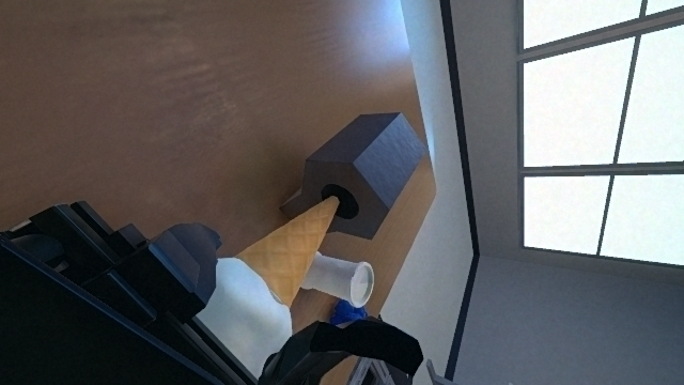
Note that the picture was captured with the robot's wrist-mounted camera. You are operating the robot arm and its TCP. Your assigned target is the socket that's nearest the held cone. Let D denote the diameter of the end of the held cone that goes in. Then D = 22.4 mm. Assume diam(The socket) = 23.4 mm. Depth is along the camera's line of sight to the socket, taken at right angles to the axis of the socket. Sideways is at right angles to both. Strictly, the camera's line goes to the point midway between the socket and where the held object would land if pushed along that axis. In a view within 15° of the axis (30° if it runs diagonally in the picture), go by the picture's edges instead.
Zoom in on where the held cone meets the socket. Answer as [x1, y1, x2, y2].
[190, 60, 450, 320]
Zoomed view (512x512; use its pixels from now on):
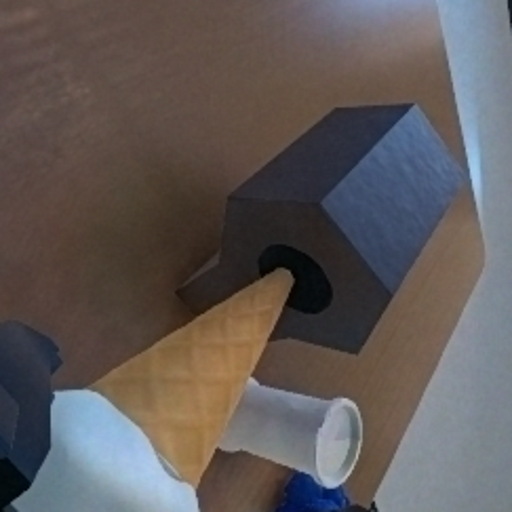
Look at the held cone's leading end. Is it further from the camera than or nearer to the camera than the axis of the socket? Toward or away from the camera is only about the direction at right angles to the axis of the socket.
Nearer
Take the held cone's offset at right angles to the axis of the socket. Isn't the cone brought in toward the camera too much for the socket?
Yes
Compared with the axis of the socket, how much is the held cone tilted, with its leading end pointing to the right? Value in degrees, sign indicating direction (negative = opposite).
0
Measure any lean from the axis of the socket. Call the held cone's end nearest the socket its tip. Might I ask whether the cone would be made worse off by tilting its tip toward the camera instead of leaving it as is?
Yes
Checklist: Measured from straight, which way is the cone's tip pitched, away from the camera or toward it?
The tip is pitched 4° toward the camera.
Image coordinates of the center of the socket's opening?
(294, 280)
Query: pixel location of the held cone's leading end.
(288, 273)
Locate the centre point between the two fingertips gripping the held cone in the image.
(59, 487)
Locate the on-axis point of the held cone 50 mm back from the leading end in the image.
(145, 432)
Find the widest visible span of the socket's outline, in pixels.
86 px
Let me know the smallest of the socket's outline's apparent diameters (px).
53 px
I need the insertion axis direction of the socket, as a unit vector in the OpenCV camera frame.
[0.51, -0.58, 0.64]
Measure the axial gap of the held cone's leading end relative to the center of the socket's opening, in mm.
3.7 mm
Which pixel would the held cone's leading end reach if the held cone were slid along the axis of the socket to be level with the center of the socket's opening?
(295, 264)
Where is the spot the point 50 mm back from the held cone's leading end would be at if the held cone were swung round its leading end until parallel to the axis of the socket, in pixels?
(149, 430)
